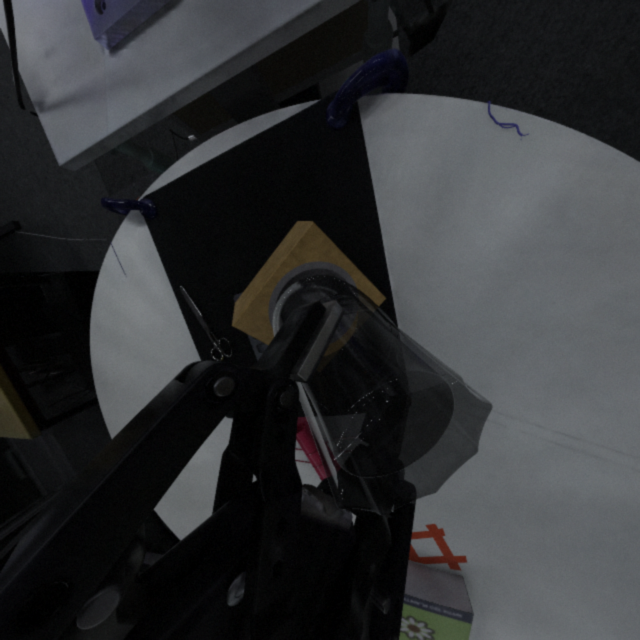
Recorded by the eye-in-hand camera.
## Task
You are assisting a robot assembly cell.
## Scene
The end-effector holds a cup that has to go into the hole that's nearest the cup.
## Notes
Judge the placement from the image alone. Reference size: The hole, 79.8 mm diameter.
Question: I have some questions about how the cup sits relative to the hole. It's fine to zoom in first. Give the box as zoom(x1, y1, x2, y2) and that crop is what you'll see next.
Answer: zoom(220, 170, 530, 480)
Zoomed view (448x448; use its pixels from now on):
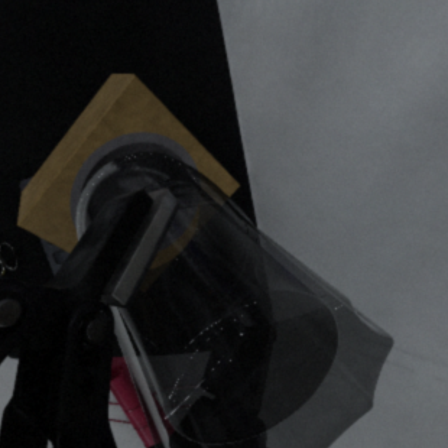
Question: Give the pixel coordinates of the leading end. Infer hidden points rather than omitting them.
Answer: x=143, y=217
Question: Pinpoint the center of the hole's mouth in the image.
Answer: x=139, y=201
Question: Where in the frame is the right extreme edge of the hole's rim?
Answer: x=192, y=194
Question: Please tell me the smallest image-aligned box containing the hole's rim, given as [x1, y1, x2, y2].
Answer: [80, 142, 193, 252]
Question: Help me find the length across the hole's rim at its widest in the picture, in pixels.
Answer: 118 px
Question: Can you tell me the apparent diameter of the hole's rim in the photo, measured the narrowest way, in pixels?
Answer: 104 px
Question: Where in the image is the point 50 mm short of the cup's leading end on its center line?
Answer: x=173, y=259
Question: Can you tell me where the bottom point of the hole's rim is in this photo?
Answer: x=140, y=251
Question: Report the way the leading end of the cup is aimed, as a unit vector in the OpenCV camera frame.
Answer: [-0.27, -0.36, 0.89]
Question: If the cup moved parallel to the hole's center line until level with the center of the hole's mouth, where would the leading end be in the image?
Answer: x=131, y=201
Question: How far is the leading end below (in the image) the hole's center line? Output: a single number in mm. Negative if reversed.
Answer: -1.4
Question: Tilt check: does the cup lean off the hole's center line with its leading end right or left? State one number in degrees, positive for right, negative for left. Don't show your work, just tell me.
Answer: 3
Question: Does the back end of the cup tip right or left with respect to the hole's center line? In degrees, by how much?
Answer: left, 3°
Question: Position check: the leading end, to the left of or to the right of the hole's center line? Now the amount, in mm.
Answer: left, 6.0 mm
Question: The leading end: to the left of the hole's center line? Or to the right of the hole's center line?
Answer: left
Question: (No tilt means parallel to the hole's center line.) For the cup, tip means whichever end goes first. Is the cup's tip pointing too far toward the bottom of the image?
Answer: Yes
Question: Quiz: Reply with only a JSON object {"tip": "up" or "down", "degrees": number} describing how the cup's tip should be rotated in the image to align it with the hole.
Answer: {"tip": "up", "degrees": 4}
